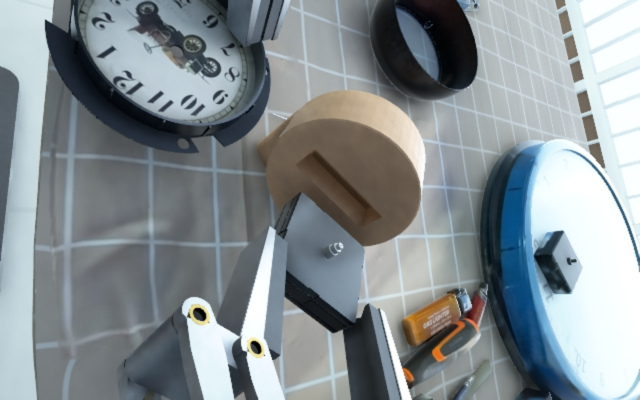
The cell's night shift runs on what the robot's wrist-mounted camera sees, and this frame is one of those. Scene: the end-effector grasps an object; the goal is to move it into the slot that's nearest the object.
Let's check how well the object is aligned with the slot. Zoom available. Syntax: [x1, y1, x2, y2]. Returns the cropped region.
[210, 100, 440, 330]
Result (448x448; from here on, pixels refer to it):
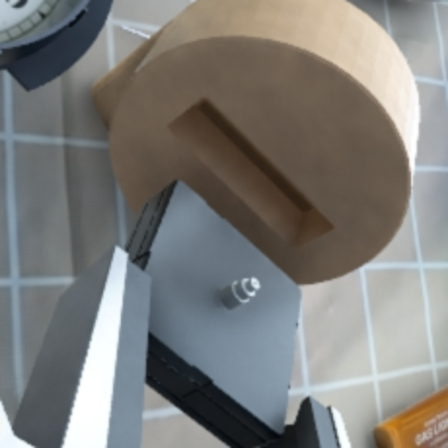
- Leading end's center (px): (226, 245)
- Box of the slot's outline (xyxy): [165, 96, 335, 249]
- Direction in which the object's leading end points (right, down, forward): [0.19, -0.60, 0.78]
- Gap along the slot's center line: 1.44 cm
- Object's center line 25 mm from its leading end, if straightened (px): (203, 304)
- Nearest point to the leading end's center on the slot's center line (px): (240, 207)
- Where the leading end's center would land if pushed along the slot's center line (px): (237, 215)
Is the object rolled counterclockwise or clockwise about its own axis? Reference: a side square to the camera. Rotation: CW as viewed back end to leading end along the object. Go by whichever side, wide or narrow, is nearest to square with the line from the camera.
Clockwise
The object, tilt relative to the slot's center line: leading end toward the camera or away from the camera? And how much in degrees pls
4° away
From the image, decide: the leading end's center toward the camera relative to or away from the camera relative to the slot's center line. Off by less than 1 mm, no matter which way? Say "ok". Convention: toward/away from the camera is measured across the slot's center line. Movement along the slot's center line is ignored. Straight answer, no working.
Away
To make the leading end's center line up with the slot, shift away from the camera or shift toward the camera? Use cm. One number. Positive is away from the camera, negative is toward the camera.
-1.70
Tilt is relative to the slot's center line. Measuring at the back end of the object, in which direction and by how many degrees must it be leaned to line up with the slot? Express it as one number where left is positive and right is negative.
+4°
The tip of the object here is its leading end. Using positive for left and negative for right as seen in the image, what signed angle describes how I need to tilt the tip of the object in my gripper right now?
-4°
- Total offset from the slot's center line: 1.70 cm
